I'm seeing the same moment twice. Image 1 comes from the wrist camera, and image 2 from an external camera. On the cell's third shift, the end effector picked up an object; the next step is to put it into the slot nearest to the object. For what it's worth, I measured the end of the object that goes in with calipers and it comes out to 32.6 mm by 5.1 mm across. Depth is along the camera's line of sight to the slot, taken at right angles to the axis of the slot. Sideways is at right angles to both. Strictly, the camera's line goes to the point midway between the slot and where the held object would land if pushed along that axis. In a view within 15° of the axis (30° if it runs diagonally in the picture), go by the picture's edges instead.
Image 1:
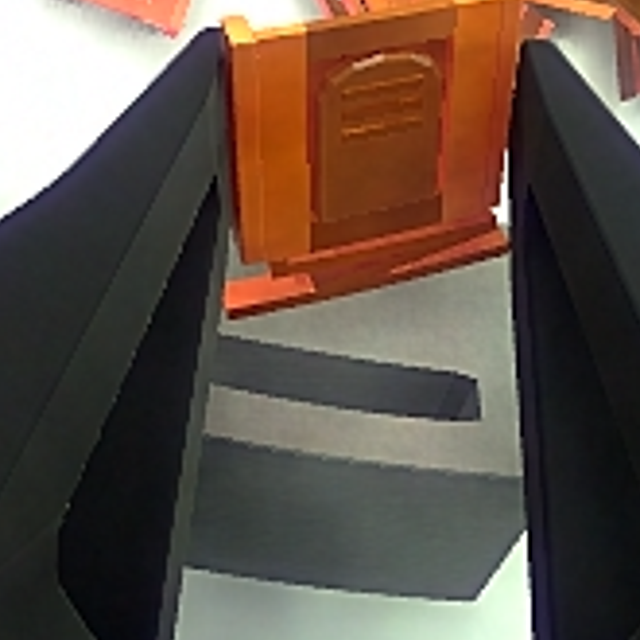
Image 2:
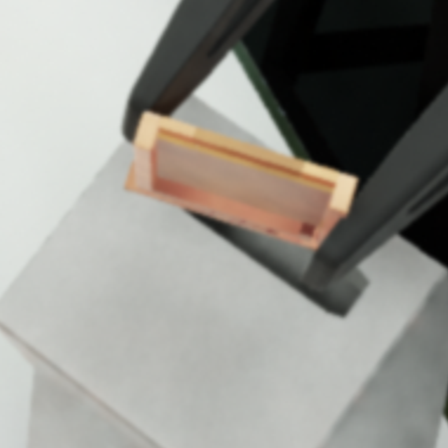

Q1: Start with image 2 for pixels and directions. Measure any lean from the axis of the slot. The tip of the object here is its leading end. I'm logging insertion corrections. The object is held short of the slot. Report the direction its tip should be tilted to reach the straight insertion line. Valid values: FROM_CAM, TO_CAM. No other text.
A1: TO_CAM

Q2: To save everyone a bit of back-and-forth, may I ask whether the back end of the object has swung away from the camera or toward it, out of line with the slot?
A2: Toward

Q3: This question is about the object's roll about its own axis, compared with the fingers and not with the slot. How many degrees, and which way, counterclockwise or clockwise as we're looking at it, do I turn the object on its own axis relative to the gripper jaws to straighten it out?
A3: 21.3 degrees clockwise

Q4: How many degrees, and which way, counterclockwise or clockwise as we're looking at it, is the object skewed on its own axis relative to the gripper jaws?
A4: 21.3 degrees counterclockwise

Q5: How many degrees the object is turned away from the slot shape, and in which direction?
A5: 19.7° counterclockwise

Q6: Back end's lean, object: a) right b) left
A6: a

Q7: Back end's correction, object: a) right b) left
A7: b

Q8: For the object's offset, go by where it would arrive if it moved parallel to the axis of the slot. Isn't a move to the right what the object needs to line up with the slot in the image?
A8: Yes

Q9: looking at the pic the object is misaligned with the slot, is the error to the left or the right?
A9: to the left

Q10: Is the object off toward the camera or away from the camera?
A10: toward the camera

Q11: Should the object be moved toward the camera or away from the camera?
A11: away from the camera
